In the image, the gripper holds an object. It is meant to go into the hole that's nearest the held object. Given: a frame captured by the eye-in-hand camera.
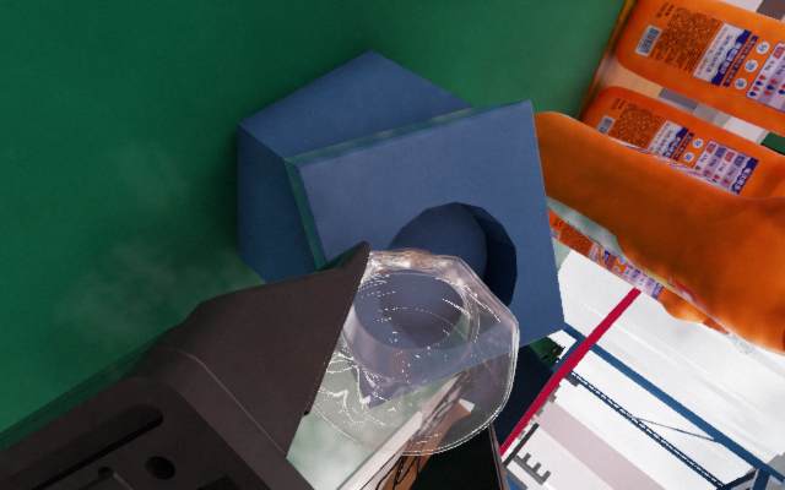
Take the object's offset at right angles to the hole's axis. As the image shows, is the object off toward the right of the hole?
No
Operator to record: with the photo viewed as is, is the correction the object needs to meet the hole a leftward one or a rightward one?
Rightward
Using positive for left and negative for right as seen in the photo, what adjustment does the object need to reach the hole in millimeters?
-20.2 mm
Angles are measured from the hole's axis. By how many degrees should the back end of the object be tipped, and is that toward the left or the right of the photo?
20°, toward the right.
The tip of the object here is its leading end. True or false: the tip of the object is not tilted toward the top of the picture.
False
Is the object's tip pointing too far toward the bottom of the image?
No
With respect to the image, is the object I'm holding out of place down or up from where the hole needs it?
down
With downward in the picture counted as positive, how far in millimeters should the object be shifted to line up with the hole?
-4.2 mm
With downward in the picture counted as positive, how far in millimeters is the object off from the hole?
+4.2 mm
